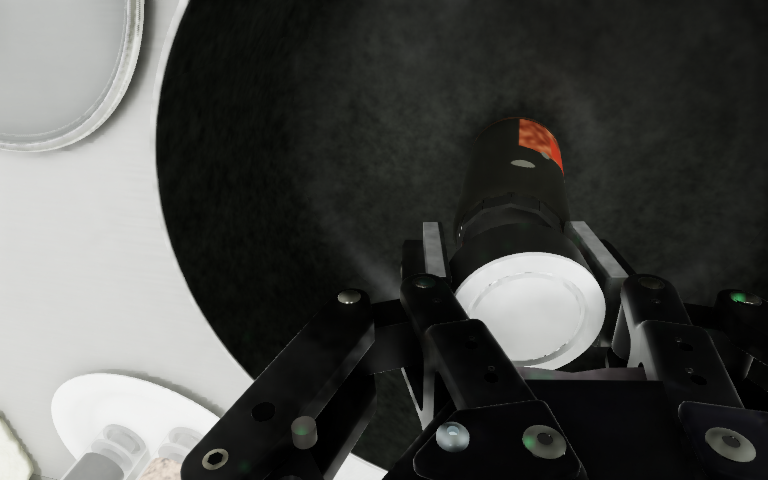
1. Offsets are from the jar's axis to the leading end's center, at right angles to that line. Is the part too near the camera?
Yes
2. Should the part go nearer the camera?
No
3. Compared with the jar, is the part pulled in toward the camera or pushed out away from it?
Pulled in
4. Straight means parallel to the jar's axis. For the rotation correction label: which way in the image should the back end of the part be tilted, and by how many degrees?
Left, 12°
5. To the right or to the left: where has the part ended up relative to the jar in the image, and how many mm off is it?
To the right, 1.5 mm
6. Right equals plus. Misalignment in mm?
1.5 mm
